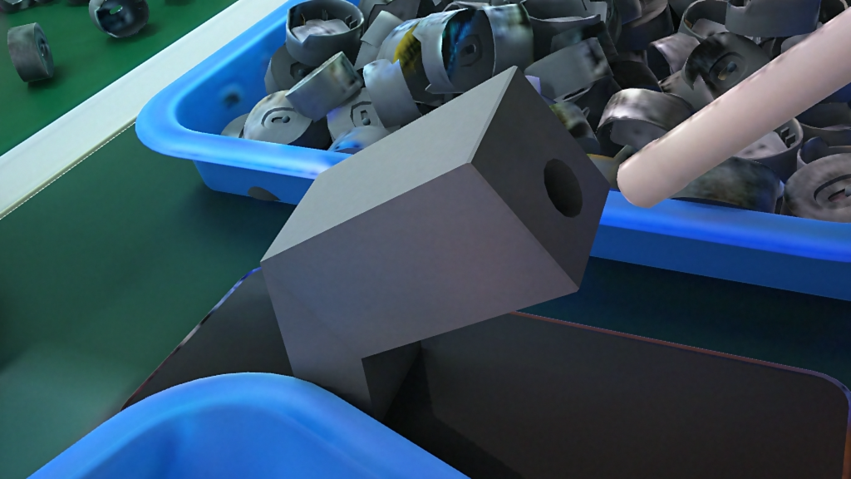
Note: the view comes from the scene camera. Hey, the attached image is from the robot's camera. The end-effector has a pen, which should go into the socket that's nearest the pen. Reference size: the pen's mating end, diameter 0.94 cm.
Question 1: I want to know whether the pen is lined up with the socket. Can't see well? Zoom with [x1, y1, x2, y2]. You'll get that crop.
[421, 0, 851, 430]
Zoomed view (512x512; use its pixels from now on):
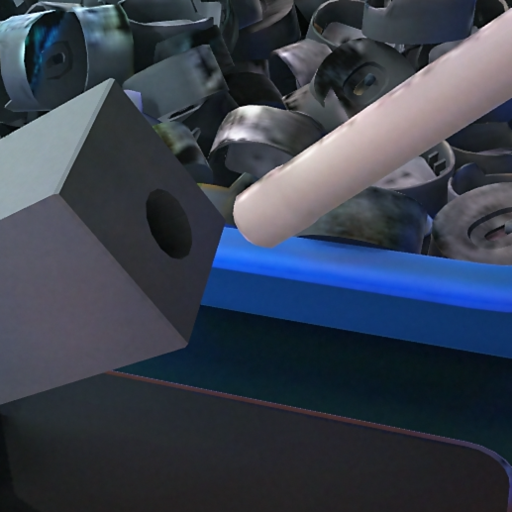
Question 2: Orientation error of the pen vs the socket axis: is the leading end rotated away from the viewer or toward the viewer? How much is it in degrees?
4 degrees away
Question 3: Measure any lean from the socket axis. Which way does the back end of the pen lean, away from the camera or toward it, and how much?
Toward the camera, 4 degrees.
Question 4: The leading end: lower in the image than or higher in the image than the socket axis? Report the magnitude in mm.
4 mm lower
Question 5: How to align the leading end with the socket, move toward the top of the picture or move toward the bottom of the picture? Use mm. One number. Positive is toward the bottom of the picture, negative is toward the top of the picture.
-4
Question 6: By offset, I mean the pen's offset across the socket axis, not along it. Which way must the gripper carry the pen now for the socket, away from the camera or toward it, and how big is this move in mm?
Toward the camera, 2 mm.
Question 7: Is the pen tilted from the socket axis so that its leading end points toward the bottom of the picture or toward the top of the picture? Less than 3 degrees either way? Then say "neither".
Down
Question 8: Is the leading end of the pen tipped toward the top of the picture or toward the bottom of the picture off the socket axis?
Down
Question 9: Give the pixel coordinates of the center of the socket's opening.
[169, 223]
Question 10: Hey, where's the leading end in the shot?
[250, 224]
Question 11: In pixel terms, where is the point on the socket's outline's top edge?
[155, 189]
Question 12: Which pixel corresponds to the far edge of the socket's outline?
[187, 217]
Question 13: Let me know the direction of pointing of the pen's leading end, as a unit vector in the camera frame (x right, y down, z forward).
[-0.57, 0.44, 0.69]
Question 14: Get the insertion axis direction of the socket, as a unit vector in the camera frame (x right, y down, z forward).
[-0.70, 0.29, 0.66]
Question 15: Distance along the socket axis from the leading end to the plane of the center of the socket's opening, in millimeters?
11 mm
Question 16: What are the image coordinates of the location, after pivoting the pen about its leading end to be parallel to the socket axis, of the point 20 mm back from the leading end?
[382, 173]
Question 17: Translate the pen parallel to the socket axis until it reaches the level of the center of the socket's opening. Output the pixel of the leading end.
[186, 249]
